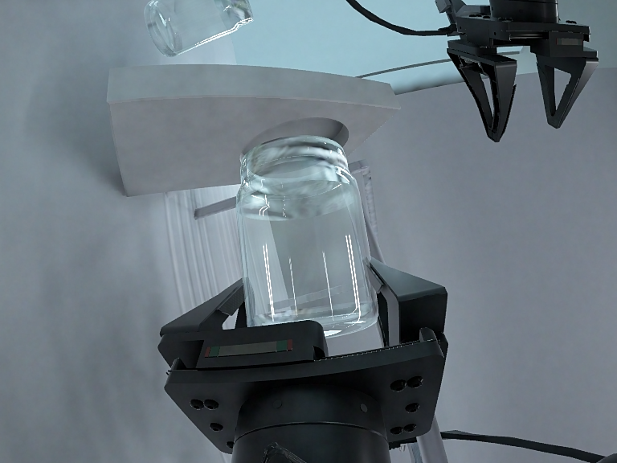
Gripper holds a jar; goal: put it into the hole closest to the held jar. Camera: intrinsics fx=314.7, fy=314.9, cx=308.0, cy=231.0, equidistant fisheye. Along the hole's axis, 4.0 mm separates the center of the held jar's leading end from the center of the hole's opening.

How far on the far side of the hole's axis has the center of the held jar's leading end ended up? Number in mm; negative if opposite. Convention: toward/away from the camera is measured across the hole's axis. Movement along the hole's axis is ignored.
+7.4

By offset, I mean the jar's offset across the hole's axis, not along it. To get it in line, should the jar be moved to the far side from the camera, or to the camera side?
To the camera side, 7.4 mm.

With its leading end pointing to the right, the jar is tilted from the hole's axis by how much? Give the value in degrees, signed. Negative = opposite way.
+7

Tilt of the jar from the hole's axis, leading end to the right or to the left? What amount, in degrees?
7 degrees right

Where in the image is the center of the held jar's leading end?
(292, 160)

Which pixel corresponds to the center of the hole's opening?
(295, 149)

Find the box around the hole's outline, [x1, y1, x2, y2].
[240, 117, 348, 173]

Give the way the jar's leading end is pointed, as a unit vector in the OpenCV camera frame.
[-0.13, -0.97, 0.21]

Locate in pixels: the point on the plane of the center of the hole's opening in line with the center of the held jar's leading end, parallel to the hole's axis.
(291, 155)

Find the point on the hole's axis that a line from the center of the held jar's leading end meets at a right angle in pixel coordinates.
(296, 154)
